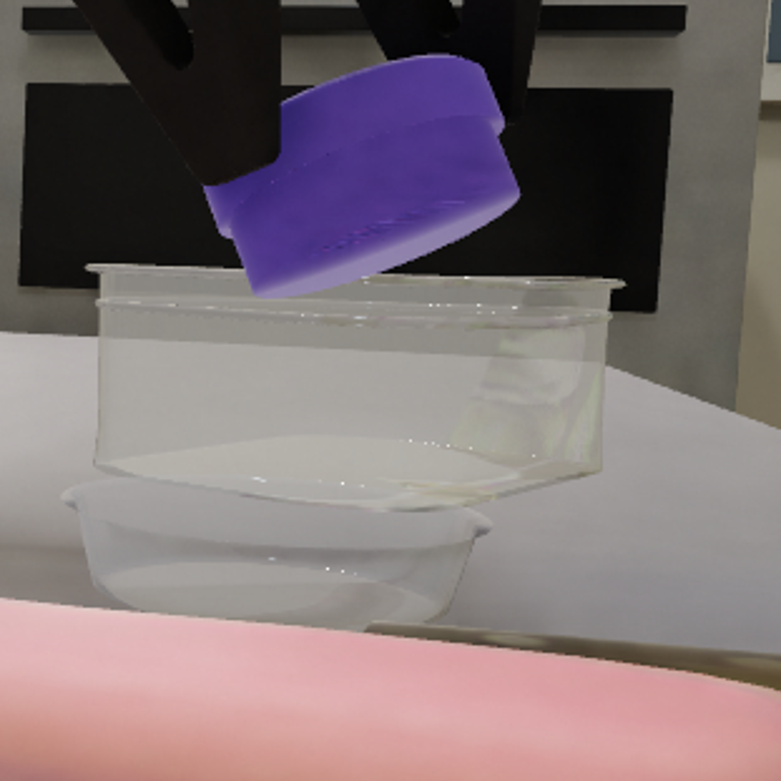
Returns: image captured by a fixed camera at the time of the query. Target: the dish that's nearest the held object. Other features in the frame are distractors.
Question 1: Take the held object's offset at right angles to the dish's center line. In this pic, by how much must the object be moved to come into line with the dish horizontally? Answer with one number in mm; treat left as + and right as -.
+13.2 mm
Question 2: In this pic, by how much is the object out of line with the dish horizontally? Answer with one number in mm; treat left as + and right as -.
-13.2 mm
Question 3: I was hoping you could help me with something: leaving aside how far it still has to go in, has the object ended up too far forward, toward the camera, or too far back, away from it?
forward
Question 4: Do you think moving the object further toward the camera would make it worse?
Yes
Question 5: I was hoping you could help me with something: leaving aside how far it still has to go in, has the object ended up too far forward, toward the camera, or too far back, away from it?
forward
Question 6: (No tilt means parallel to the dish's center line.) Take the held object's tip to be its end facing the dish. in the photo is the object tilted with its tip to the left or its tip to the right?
right
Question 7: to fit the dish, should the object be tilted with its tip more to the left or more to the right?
left
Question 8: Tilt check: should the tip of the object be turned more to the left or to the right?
left
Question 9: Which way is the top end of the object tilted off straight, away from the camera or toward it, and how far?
Away from the camera, 11 degrees
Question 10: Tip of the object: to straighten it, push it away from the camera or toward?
Away
